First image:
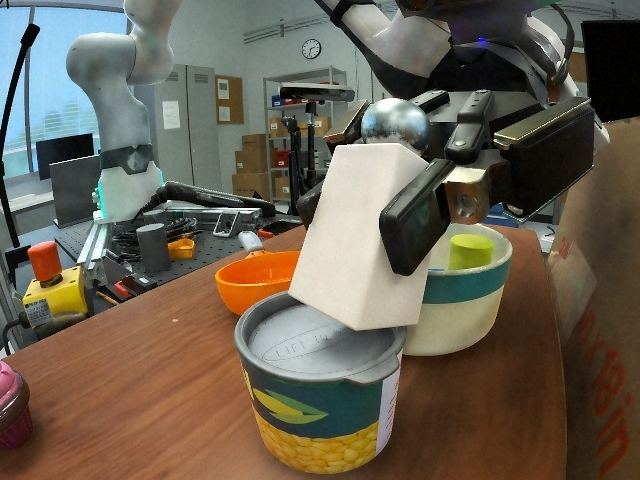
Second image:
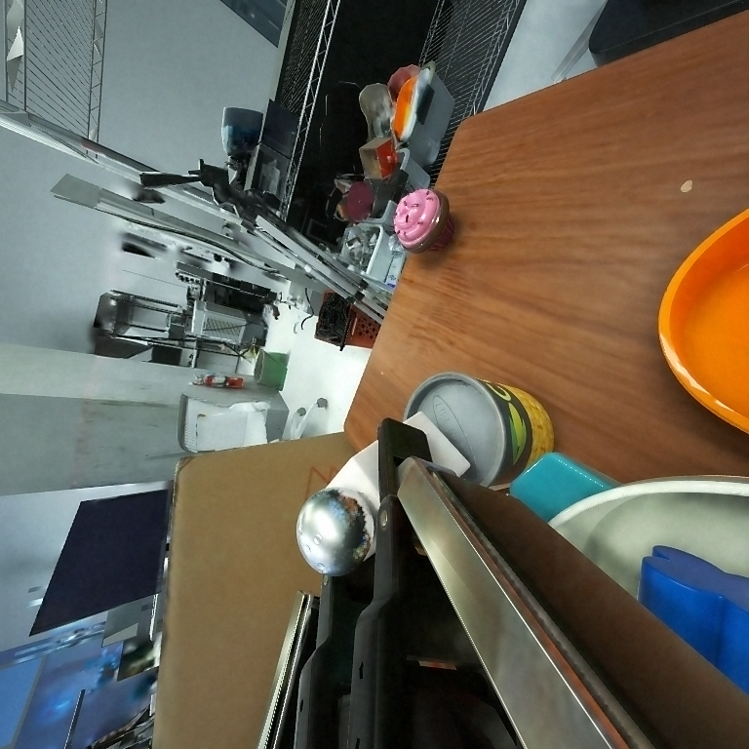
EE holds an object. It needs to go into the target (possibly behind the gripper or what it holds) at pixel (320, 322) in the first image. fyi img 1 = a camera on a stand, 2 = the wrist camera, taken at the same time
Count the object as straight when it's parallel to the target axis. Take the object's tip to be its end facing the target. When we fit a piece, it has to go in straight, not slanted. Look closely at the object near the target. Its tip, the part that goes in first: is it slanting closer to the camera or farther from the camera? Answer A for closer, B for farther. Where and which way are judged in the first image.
A
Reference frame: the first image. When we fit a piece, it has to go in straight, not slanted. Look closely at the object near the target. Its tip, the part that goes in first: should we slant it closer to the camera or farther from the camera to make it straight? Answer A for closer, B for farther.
B
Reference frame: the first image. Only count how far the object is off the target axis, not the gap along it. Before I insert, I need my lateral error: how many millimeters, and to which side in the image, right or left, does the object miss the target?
12 mm, right
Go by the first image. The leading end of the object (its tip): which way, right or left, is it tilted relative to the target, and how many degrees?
Left, 15°
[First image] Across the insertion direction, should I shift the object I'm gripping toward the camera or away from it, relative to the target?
I should shift it away from the camera.
